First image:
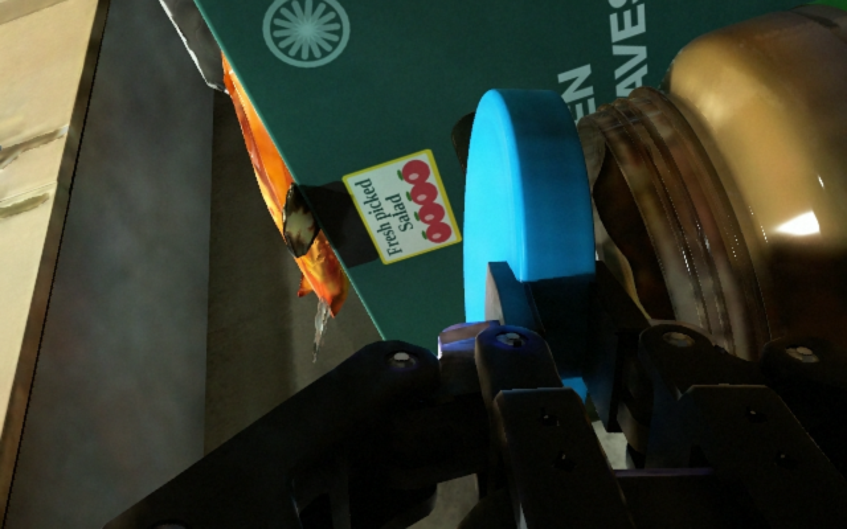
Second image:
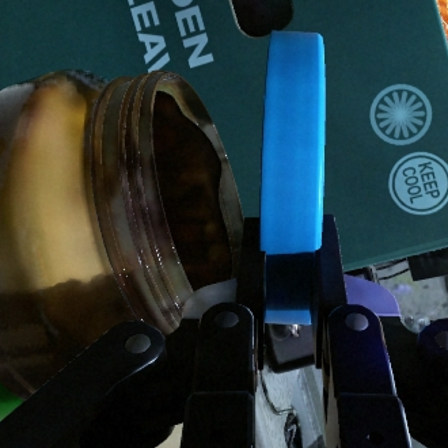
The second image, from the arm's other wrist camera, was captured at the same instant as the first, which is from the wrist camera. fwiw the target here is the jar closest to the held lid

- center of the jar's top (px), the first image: [627, 277]
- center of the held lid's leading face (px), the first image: [544, 271]
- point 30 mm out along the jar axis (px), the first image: [512, 311]
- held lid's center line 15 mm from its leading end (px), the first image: [488, 272]
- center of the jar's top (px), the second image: [208, 198]
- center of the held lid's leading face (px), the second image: [268, 175]
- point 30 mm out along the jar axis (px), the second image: [298, 173]
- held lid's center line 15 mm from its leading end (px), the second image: [313, 176]
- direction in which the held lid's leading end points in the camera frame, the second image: [-1.00, -0.03, 0.03]
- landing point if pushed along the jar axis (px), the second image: [215, 190]
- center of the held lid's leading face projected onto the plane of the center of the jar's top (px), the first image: [613, 250]
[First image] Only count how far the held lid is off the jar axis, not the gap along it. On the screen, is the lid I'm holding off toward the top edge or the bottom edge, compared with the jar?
top
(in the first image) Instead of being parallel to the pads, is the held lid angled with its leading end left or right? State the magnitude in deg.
right, 88 degrees
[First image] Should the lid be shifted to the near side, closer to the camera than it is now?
Yes
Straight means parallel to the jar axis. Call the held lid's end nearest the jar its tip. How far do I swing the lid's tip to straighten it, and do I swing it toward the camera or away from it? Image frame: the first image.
10°, toward the camera
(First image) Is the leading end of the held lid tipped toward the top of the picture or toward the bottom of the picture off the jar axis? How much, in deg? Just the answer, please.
down, 15 degrees
